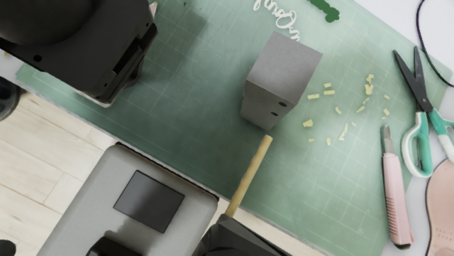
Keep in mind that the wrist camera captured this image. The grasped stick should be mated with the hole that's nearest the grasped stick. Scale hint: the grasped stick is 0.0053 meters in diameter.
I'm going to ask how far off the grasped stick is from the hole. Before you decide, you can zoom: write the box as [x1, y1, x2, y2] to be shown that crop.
[220, 70, 330, 180]
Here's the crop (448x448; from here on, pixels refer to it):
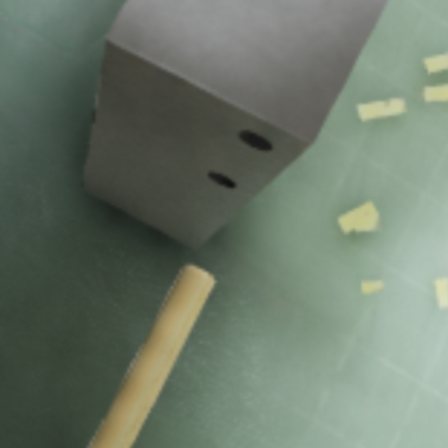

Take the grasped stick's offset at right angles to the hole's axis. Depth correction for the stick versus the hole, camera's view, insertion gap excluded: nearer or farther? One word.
farther

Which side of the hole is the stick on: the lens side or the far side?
the lens side

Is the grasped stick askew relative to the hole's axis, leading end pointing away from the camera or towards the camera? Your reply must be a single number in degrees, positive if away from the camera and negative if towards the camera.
+1

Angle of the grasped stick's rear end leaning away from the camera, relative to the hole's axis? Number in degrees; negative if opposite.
-1

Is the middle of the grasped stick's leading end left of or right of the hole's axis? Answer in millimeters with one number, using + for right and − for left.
+2

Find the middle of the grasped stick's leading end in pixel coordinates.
(199, 272)

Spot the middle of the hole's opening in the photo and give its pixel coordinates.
(255, 140)

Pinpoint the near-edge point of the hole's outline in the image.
(258, 134)

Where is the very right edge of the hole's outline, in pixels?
(272, 149)

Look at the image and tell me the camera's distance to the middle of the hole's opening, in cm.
14.2 cm

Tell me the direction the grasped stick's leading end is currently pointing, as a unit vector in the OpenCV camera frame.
[0.48, -0.86, 0.17]

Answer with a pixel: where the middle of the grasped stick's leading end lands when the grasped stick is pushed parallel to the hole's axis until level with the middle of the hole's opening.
(276, 128)

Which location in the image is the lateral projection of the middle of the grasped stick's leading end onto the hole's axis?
(183, 275)
